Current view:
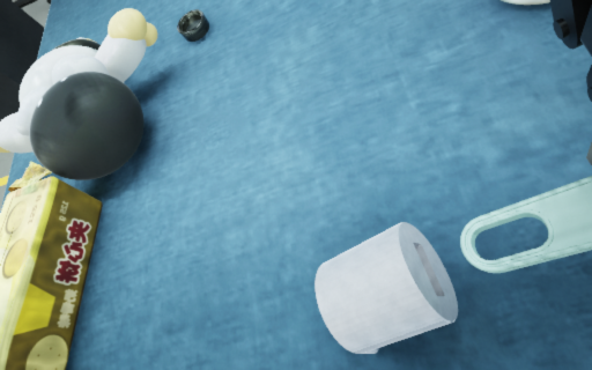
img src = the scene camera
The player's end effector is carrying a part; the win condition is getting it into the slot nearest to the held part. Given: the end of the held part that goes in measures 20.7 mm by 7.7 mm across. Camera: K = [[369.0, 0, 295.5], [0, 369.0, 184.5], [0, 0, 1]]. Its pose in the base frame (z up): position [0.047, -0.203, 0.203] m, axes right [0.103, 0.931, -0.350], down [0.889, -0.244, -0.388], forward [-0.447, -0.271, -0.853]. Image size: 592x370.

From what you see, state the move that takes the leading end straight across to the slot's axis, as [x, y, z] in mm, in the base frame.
[0.3, 0.1, -0.2]
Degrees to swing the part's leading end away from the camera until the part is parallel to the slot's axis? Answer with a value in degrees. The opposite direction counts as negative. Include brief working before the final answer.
If it were straight, the part would be seen about 77° from end-on
It's seen about 81° from end-on
Its back end leans 81 - 77 = 4° farther from the camera, so its leading end points closer to the camera
Answer: 4
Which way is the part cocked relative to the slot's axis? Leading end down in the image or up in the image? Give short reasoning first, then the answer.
Leading end at [463, 252]
30 mm back along its center line: [553, 225]
If it were straight, that would be at [548, 215]
The difference has a component of 11.2 px down in the image
At about 3.23 px/mm, that's 11.2 / 3.23 = 3.5 mm
Its back end leans asin(3.5 / 30) = 7° that way, so its leading end points up in the image
Answer: Up
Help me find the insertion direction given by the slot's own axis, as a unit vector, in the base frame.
[0.15, -0.92, -0.35]
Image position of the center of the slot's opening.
[428, 268]
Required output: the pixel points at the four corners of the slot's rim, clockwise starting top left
[412, 241], [421, 244], [445, 296], [436, 296]
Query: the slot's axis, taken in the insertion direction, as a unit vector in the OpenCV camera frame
[-0.72, 0.50, 0.48]
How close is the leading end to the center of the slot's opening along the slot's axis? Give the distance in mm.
14.9 mm
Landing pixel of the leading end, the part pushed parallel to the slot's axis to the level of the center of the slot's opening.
[428, 267]
